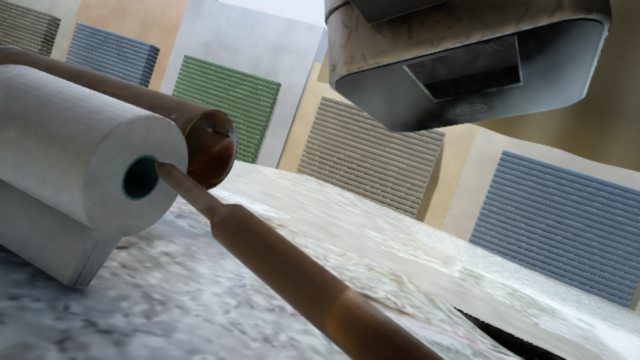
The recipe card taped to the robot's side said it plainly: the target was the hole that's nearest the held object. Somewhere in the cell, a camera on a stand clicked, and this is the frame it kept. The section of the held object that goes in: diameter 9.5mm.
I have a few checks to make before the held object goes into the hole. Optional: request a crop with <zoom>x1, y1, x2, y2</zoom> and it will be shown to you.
<zoom>70, 80, 300, 310</zoom>
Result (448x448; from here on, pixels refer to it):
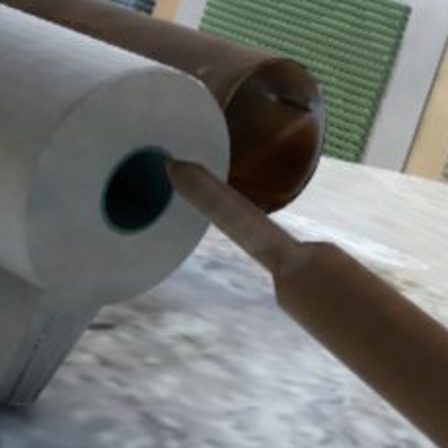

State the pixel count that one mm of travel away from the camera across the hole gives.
5.3

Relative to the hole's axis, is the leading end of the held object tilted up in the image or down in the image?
up

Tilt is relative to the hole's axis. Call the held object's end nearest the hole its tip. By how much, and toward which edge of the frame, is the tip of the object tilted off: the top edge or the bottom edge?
11.2° toward the top edge

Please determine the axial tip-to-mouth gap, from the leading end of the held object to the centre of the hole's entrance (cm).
0.13

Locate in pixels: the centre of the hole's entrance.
(141, 190)

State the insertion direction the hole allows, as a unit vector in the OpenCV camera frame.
[-0.88, -0.33, 0.33]

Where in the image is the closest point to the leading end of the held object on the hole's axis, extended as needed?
(148, 193)

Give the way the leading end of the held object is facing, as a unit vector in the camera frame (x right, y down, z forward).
[-0.74, -0.46, 0.49]

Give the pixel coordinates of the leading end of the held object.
(161, 156)

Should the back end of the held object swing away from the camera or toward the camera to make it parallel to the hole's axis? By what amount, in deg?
8.9° away

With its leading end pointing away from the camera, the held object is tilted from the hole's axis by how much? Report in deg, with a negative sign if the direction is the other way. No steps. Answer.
8.9

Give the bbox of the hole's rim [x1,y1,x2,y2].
[105, 150, 173, 230]
